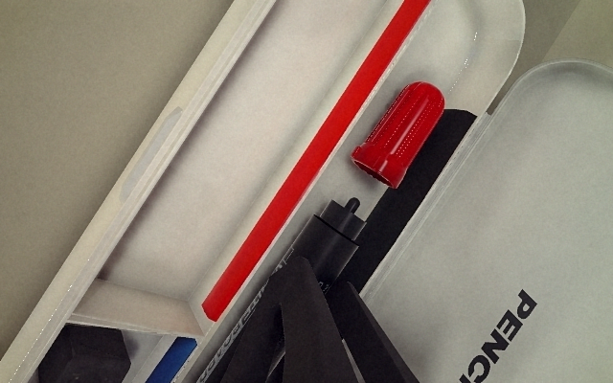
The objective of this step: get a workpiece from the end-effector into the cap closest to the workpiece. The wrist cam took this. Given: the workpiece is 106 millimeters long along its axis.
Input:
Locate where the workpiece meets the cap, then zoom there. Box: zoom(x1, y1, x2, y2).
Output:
zoom(270, 130, 420, 280)
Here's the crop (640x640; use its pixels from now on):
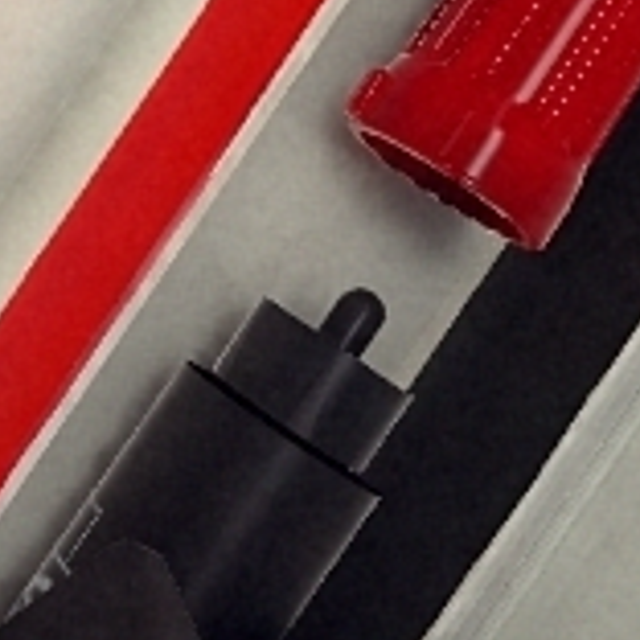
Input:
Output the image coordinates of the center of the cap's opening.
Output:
[440, 186]
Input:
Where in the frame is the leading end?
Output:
[374, 291]
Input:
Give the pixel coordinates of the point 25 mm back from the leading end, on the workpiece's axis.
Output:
[188, 560]
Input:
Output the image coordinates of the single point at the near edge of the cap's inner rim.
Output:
[447, 175]
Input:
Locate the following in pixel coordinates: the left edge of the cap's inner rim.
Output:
[358, 132]
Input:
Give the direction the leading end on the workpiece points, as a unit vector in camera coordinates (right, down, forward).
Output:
[0.57, -0.82, -0.02]
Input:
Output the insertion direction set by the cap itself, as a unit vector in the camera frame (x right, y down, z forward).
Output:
[0.56, -0.83, -0.02]
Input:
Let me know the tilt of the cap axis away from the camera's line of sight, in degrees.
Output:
83 degrees
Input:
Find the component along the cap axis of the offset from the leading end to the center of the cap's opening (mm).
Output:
10 mm
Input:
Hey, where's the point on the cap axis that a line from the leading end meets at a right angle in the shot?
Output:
[370, 289]
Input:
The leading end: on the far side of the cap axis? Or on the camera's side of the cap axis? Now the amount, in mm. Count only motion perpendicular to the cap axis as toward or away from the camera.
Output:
Hard to tell from this view: probably between 7 mm to the camera's side and 4 mm to the far side. A closer look or another angle would help.
